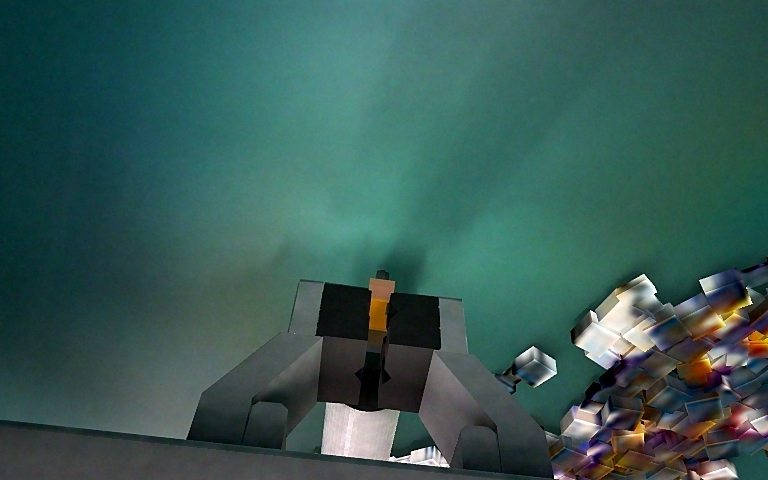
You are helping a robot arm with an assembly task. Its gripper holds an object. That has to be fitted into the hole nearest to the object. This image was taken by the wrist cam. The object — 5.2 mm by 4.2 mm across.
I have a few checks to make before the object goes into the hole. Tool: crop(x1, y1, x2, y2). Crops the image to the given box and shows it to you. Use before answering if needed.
crop(300, 260, 450, 410)
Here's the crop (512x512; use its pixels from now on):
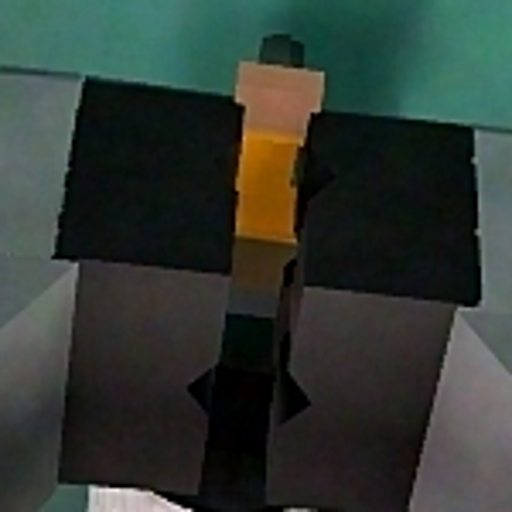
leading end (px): [247, 288]
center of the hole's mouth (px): [230, 409]
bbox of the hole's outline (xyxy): [174, 367, 285, 452]
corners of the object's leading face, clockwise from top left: [208, 257], [290, 268], [286, 320], [202, 309]
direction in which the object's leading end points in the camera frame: [-0.12, 0.76, 0.63]
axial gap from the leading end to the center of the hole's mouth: 6.7 mm
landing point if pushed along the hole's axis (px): [235, 358]
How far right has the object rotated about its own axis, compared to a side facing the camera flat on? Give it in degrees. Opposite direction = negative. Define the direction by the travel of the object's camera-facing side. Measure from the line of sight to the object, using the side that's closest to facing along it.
3
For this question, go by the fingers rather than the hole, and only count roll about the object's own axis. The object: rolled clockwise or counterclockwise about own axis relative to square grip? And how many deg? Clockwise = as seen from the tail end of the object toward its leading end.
clockwise, 1 degree
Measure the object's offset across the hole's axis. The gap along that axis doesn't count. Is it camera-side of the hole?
No.
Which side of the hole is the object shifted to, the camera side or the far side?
The far side, 4.1 mm.
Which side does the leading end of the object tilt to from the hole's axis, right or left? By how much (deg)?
0 degrees
